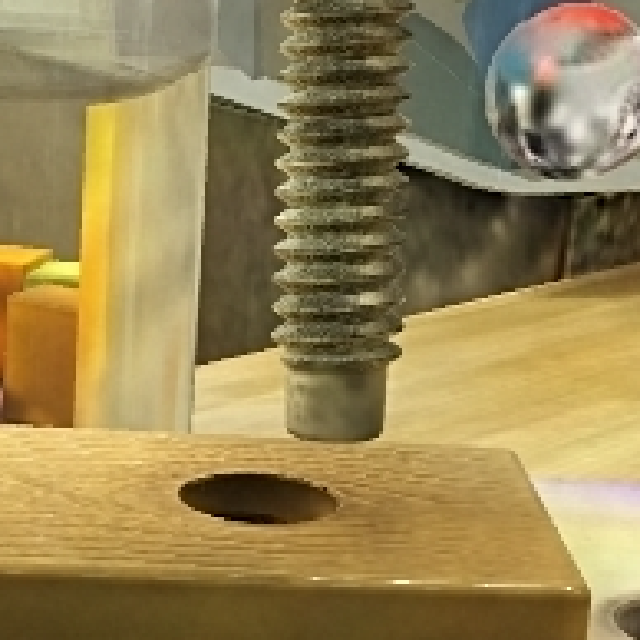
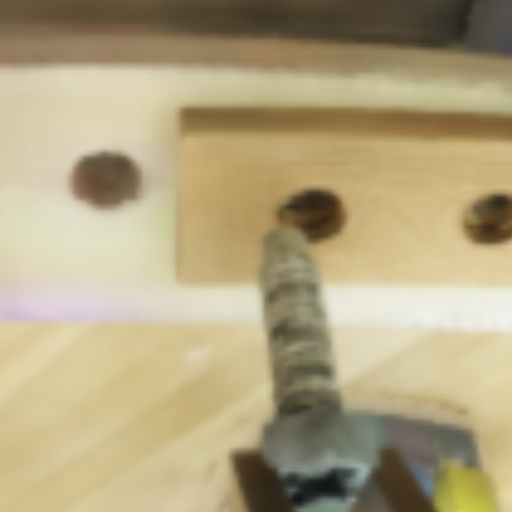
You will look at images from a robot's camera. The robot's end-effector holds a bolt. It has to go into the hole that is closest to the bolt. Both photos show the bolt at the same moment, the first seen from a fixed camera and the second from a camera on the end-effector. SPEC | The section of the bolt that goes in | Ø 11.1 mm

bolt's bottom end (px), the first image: (334, 436)
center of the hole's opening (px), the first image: (260, 497)
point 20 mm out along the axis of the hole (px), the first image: (273, 268)
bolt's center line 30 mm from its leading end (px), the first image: (345, 84)
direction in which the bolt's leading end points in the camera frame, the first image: [-0.03, 1.00, 0.09]
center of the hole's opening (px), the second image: (312, 217)
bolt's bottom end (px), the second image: (283, 239)
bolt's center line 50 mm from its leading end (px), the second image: (318, 482)
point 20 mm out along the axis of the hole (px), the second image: (326, 296)
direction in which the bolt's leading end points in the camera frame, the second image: [-0.03, -0.89, 0.45]
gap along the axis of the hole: 5.6 mm
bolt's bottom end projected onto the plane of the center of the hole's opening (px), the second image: (280, 218)
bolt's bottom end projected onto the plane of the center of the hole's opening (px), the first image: (330, 499)
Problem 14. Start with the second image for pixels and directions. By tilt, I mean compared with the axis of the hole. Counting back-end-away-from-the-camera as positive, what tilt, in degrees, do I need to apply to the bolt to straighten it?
-5 degrees
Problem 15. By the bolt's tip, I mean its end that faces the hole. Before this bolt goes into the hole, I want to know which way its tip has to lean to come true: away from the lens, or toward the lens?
Away from the lens
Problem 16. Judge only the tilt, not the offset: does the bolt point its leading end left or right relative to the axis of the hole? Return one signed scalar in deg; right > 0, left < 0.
0
